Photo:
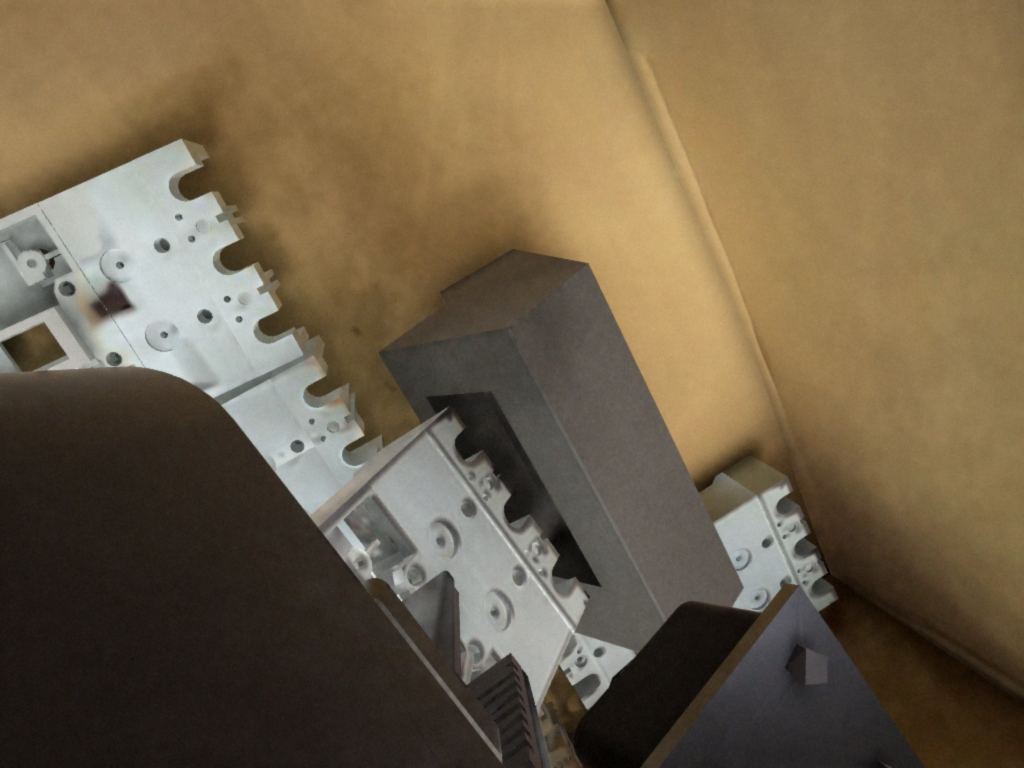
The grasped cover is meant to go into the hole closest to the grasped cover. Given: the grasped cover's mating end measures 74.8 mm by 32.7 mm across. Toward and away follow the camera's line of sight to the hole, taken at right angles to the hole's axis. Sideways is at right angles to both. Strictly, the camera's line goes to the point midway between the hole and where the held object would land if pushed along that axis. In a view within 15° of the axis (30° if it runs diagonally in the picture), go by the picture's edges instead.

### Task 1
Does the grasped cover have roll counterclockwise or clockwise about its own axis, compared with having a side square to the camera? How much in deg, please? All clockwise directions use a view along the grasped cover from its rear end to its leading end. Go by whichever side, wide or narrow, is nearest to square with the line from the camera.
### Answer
clockwise, 21°
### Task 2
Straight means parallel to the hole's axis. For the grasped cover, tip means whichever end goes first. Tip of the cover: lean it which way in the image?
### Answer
Right
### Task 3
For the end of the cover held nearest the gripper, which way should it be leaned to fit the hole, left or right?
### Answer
left
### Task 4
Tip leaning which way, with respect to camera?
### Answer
Away from the camera.
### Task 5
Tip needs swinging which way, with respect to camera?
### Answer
Toward the camera.
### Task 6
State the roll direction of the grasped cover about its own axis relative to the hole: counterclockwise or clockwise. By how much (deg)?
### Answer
counterclockwise, 13°
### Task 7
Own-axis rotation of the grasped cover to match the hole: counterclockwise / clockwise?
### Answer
clockwise
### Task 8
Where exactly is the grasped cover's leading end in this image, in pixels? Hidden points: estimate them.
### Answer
(484, 521)
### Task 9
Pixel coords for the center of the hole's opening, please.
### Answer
(513, 491)
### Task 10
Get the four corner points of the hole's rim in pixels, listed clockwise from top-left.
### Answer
(425, 396), (491, 391), (602, 587), (530, 571)
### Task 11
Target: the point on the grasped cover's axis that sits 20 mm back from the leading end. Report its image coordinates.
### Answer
(456, 558)
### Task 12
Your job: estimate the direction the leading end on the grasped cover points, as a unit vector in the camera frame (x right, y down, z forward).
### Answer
[0.37, -0.39, 0.84]
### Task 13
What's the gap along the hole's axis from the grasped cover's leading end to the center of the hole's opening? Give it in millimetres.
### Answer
15 mm
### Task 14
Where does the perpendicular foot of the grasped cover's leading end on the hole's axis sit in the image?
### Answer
(483, 521)
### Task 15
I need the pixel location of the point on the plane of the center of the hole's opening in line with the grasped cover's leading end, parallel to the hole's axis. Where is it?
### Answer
(513, 491)
